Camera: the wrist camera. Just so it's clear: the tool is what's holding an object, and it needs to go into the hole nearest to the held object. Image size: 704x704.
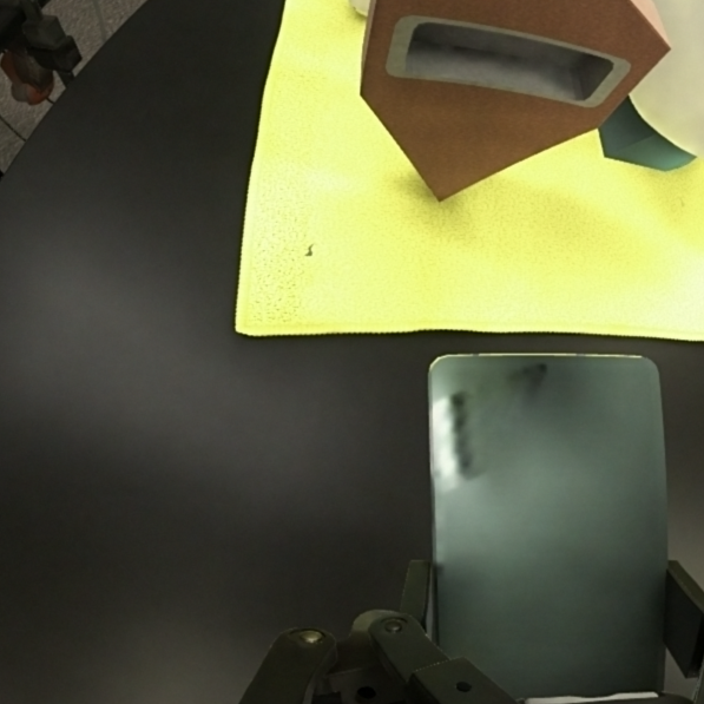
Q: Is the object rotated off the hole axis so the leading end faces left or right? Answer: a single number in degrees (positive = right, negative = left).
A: 0.1

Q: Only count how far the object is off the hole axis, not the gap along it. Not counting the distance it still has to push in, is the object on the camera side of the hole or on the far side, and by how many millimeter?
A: On the far side, 13 mm.

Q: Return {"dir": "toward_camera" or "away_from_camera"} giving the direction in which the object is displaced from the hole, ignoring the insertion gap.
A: {"dir": "away_from_camera"}

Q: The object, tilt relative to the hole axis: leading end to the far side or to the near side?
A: far side

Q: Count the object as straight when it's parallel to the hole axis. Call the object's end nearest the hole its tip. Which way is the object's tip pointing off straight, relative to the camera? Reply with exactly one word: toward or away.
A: away

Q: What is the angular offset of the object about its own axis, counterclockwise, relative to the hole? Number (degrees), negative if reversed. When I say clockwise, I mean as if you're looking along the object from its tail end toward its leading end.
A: 13.5
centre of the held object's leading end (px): (542, 361)
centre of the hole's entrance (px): (510, 62)
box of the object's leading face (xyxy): [435, 352, 653, 372]
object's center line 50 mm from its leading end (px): (549, 518)
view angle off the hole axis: 45.5°
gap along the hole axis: 117 mm
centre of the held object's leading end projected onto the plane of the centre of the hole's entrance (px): (513, 82)
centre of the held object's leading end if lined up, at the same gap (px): (541, 353)
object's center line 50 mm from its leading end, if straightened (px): (549, 517)
